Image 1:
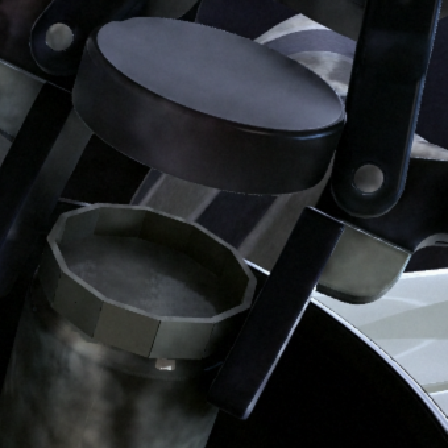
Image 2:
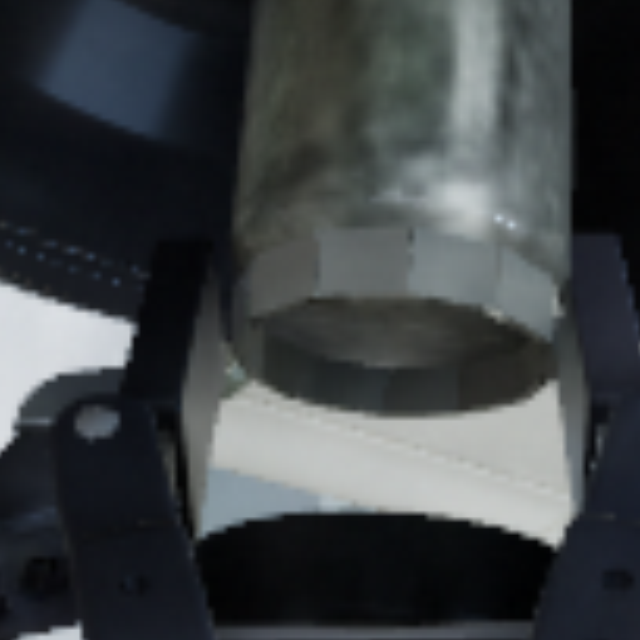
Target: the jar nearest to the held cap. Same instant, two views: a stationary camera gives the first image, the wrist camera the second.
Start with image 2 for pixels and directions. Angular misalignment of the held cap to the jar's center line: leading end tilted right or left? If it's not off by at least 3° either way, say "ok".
ok
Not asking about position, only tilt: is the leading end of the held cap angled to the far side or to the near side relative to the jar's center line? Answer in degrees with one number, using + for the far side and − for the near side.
2
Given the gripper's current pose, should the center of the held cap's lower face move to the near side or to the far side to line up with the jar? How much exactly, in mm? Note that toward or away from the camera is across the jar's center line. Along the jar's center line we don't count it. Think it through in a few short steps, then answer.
Image 2: leading end at (385, 574), jar at (394, 362)
Image 1: leading end at (198, 129), jar at (153, 259)
Let g be the gap along the axis, d the offset away from image 2's camera, and s the offset to the right in image 2
s ≈ 0.3 mm
In image 2 it looks 23.2 mm out along the axis: 0.93 g + 0.37 d = 23.2
In image 1 it looks 23.1 mm out along the axis: 0.87 g - 0.48 d - 0.12 s = 23.1
Solving: g = 25.6 mm, d = -1.7 mm
Final answer: Far side, 1.7 mm
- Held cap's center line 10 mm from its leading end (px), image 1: (217, 75)
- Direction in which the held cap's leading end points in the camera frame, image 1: [-0.24, 0.82, 0.52]
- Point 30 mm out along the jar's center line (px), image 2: (380, 616)
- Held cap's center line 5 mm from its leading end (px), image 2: (383, 618)
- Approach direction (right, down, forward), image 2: [0.08, -0.97, 0.24]
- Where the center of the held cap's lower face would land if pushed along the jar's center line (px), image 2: (397, 357)
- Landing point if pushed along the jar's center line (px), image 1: (157, 256)
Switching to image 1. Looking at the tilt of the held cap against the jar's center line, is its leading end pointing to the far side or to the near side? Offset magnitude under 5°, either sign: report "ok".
ok
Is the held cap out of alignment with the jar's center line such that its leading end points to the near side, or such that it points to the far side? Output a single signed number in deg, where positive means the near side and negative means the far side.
2
